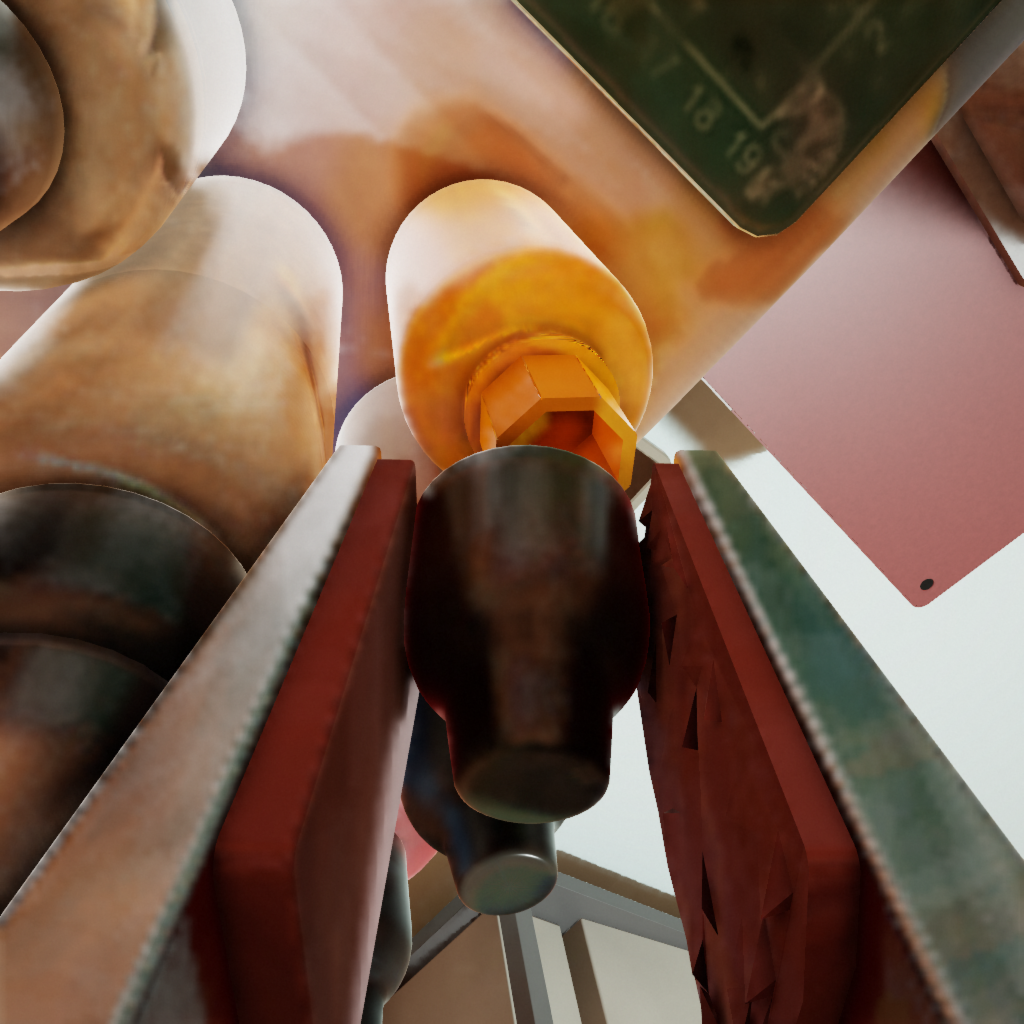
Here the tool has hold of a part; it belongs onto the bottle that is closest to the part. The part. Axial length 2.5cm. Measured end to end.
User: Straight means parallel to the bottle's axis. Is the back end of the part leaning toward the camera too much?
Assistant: No

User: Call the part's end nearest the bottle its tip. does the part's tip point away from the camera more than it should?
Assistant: no

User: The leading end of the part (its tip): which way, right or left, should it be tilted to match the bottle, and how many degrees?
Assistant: Left, 12°
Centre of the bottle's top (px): [565, 463]
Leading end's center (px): [524, 530]
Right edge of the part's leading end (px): [633, 505]
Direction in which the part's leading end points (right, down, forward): [0.00, -0.67, 0.75]

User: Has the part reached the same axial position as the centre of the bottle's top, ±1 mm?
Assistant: No
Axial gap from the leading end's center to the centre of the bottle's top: 11 mm
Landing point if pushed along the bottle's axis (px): [504, 469]
